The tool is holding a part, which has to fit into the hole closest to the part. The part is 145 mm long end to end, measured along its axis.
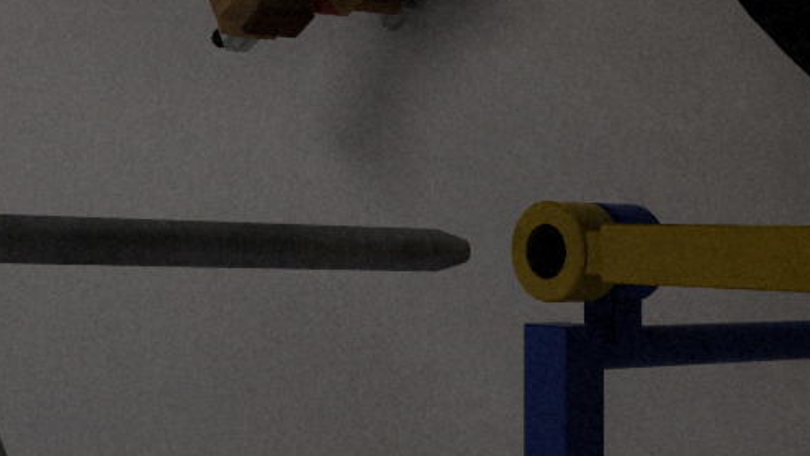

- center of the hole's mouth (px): (545, 251)
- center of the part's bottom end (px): (463, 251)
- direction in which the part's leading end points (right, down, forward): [0.86, 0.09, 0.50]
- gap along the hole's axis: 6 mm
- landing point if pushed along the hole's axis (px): (495, 251)
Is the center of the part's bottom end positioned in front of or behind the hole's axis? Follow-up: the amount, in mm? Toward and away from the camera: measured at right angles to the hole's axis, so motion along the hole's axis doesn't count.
10 mm behind
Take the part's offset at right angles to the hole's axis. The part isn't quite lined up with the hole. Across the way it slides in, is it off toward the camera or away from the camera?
away
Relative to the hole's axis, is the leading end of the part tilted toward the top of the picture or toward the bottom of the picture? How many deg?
1.1° down
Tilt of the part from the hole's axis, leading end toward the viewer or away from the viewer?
toward
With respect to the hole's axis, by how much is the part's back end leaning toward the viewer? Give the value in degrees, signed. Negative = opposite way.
-5.1
